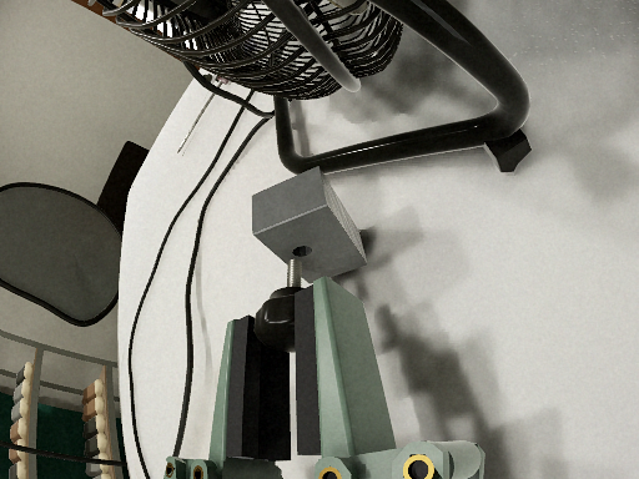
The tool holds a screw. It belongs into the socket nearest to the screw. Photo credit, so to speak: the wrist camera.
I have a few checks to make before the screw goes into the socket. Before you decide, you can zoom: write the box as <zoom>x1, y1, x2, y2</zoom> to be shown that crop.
<zoom>230, 210, 360, 340</zoom>
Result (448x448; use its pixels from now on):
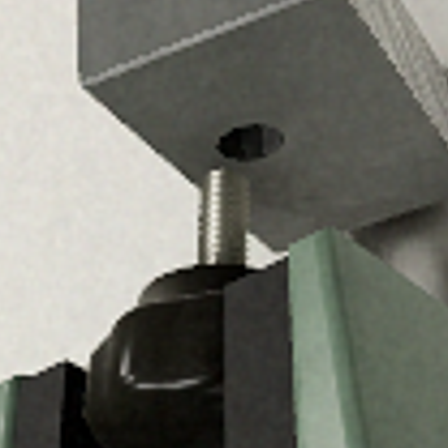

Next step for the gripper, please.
Swing the screw's rear end 6° right and 8° farther from the camera, pivoting on its leading end. Move the screw 3.6 mm right and 5.8 mm closer to the camera. Then push it straight in.

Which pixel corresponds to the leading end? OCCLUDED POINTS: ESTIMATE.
x=224, y=184

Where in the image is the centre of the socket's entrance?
x=250, y=143

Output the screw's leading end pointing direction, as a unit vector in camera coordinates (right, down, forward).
[-0.03, -0.73, 0.68]

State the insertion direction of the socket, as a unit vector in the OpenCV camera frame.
[-0.14, -0.81, 0.56]

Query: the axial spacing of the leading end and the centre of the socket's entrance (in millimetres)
1.6

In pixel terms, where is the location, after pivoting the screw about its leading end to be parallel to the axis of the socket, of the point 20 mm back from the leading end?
x=244, y=342

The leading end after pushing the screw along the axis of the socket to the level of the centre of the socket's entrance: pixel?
x=222, y=173
